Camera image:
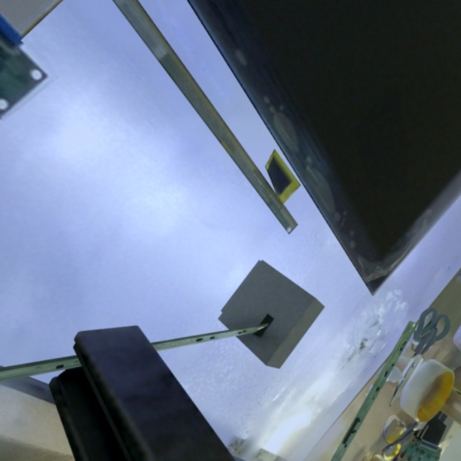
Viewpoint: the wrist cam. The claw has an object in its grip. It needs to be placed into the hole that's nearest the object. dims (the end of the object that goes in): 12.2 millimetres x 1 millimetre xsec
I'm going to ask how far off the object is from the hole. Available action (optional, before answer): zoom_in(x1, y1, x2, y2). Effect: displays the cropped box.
zoom_in(220, 270, 320, 370)
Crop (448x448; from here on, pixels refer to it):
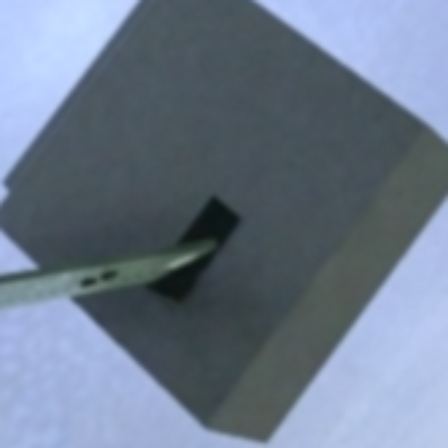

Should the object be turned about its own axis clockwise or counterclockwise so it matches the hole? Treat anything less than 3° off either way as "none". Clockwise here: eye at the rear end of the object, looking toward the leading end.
counterclockwise

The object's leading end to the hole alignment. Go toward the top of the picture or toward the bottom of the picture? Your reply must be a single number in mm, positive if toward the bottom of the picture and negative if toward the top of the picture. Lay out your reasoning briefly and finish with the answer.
Leading end at (183, 260), hole at (192, 253)
Gap along the axis ≈ 3.8 mm
Pushed straight in, it lands at (193, 264)
Its miss has a component of 9.7 px toward the bottom of the picture
Scale that way ≈ 7.04 px/mm
Offset = 9.7 / 7.04 = 1.4 mm
Answer: -1.4

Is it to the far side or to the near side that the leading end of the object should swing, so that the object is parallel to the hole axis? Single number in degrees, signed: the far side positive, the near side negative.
2

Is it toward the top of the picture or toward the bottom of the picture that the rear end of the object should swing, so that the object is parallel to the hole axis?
up
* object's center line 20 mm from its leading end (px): (106, 274)
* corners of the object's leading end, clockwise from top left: (149, 273), (214, 239), (217, 246), (152, 280)
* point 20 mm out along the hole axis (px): (136, 227)
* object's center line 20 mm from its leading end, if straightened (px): (125, 233)
